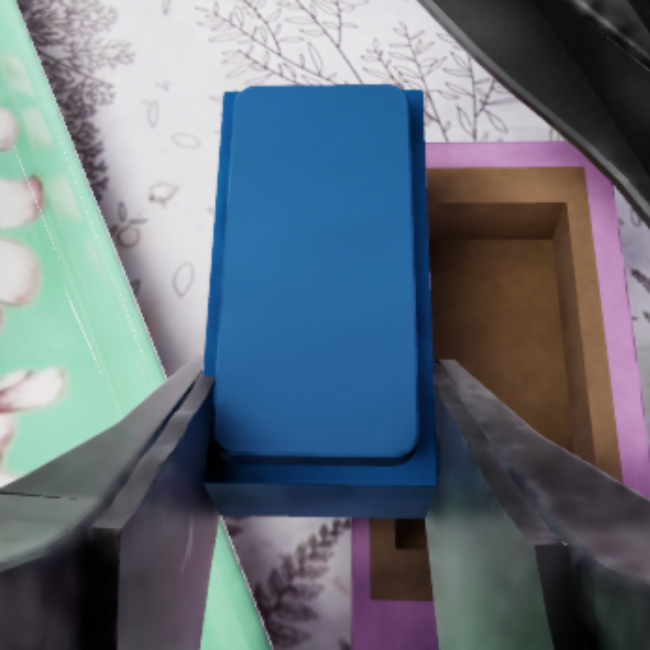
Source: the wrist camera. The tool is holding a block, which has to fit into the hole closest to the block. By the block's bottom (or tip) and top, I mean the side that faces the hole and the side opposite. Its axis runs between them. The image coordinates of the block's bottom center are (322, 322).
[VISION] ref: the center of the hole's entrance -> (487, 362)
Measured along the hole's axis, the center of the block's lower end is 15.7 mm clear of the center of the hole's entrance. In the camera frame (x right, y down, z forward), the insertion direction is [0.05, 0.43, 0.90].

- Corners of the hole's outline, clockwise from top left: (389, 203), (566, 202), (605, 552), (395, 549)
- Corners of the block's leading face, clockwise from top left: (236, 159), (415, 158), (426, 519), (213, 516)
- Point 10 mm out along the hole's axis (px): (495, 339)
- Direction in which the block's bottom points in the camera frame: [0.04, 0.42, 0.90]
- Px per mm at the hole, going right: 5.8
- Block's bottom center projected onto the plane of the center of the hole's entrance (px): (325, 358)

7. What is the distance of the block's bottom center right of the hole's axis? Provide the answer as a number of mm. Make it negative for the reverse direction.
-28.5

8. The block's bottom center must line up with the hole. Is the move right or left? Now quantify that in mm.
28.5 mm right

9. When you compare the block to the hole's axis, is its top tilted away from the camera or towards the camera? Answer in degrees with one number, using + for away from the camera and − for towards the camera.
0
